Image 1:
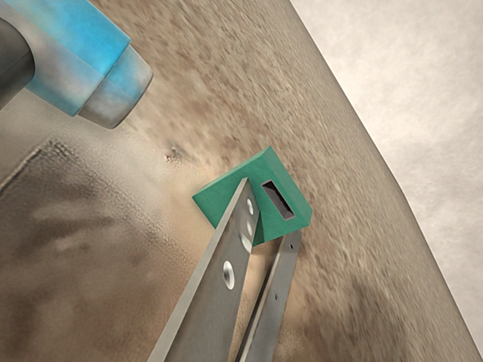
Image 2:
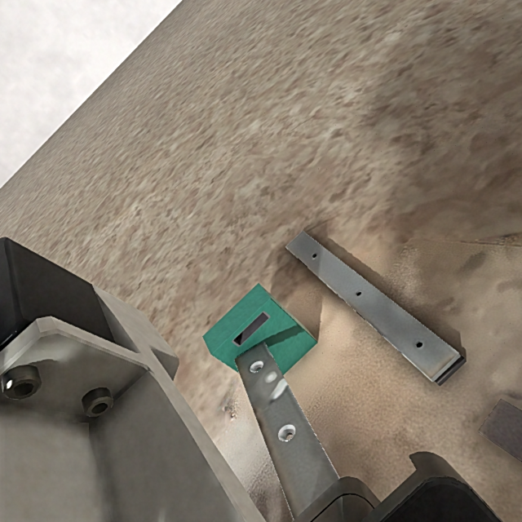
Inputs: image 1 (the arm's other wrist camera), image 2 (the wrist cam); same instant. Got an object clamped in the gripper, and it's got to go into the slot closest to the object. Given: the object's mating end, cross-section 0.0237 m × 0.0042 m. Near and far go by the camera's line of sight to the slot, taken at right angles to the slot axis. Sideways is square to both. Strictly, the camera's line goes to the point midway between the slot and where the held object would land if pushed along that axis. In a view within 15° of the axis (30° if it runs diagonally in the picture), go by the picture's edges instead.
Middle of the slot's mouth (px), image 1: [278, 200]
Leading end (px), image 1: [251, 194]
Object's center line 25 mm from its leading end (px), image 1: [245, 210]
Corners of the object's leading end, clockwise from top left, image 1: [241, 178], [248, 176], [259, 210], [253, 211]
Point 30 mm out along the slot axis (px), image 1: [265, 226]
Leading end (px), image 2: [250, 352]
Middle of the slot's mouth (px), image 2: [251, 329]
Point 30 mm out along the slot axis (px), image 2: [270, 358]
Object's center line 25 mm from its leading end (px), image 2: [259, 372]
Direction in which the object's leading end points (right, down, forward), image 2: [-0.26, -0.29, 0.92]
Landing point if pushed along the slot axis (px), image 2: [248, 349]
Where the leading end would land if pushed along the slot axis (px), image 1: [252, 192]

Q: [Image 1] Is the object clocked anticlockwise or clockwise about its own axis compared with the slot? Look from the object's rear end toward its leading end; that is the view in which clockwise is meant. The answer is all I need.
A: Clockwise

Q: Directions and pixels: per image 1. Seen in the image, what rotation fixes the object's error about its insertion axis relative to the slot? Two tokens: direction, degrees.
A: anticlockwise 15.5

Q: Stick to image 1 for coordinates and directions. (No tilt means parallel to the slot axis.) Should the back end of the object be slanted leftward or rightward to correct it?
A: It should be slanted leftward.

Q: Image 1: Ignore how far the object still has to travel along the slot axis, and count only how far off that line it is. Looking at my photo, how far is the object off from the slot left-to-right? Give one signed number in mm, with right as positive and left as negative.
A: -16.6 mm

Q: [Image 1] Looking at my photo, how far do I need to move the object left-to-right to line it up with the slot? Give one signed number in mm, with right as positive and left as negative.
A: +16.6 mm

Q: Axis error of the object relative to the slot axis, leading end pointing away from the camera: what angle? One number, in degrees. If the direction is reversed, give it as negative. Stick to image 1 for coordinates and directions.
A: 11.9
